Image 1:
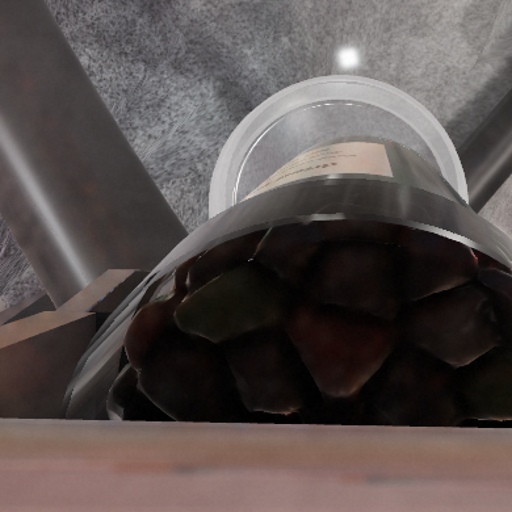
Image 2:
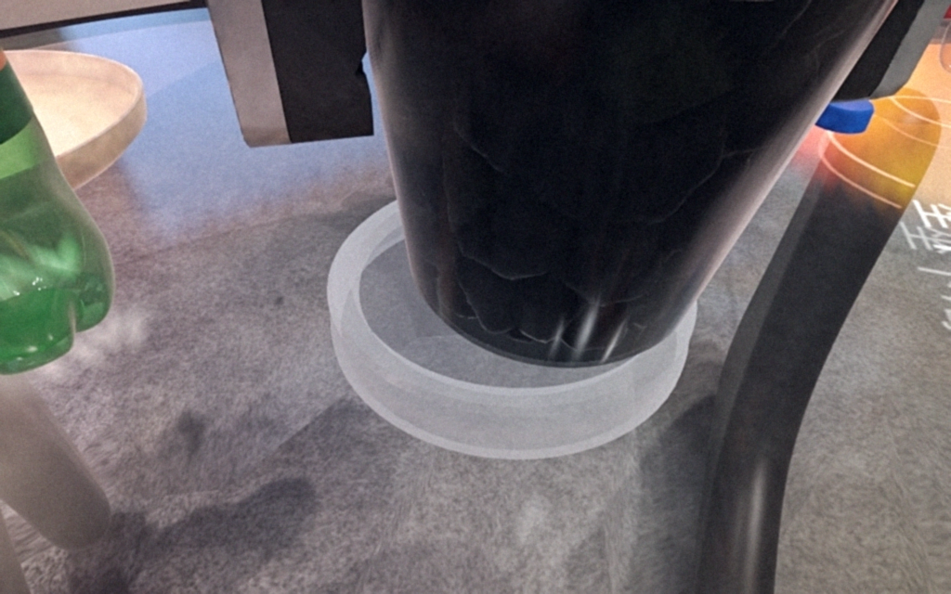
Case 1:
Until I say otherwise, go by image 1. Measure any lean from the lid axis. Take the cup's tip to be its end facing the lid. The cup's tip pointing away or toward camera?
toward
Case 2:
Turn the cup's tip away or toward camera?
away
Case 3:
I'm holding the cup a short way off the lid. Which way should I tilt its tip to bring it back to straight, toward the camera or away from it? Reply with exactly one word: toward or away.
away
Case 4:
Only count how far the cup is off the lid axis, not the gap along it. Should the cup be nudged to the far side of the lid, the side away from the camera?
No
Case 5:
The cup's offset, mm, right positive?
6.5 mm
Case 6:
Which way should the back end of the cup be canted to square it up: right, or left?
It should be canted left.
